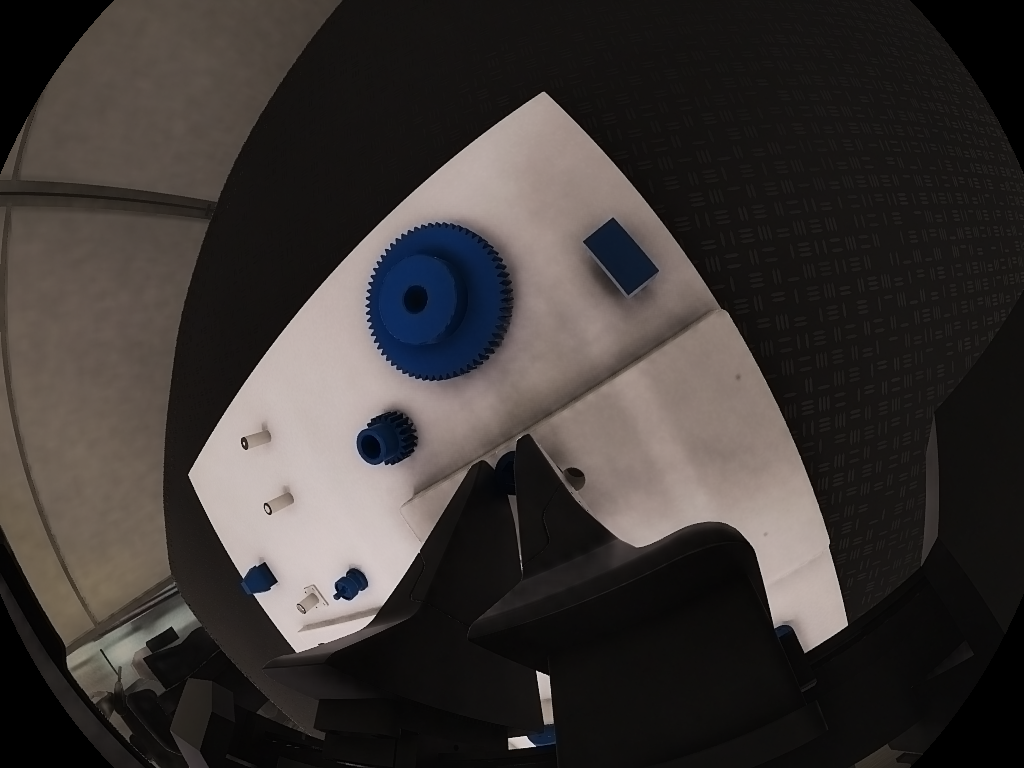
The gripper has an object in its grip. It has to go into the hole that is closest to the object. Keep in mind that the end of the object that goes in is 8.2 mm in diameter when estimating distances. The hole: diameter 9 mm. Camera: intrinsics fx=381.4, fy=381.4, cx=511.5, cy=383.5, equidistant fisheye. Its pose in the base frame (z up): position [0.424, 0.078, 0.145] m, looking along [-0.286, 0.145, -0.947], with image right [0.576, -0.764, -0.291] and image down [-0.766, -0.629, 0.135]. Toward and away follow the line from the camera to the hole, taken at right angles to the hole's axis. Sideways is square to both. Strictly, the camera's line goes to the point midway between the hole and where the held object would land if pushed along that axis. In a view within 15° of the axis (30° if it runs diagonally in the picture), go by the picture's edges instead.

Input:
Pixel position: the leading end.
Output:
(552, 476)
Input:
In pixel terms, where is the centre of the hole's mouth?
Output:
(572, 479)
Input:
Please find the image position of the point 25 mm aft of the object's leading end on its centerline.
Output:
(518, 473)
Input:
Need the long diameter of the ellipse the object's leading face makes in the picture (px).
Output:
24 px
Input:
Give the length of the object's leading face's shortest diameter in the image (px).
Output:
22 px
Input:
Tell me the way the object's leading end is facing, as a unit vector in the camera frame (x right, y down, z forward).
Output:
[0.49, 0.25, 0.84]
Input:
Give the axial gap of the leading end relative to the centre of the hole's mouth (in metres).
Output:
0.0035 m
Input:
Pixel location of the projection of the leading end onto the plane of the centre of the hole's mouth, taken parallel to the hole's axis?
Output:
(554, 473)
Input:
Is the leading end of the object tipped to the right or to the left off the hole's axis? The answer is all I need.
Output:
right
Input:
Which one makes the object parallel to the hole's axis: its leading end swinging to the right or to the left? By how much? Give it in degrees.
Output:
left, 20.6°
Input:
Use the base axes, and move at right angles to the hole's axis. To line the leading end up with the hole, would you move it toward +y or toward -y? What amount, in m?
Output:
-y, 0.0064 m
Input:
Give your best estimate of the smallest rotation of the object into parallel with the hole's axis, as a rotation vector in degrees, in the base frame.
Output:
[24, -9, 0]
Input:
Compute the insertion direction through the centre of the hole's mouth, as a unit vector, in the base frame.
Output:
[0.00, 0.00, -1.00]
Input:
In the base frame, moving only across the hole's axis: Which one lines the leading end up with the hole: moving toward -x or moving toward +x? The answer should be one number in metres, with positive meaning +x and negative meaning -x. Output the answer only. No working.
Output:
0.0025
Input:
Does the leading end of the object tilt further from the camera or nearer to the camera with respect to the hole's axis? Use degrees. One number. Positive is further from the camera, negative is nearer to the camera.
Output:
16.2
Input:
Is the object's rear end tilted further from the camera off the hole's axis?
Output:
no
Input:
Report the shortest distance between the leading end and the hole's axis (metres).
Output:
0.0068 m
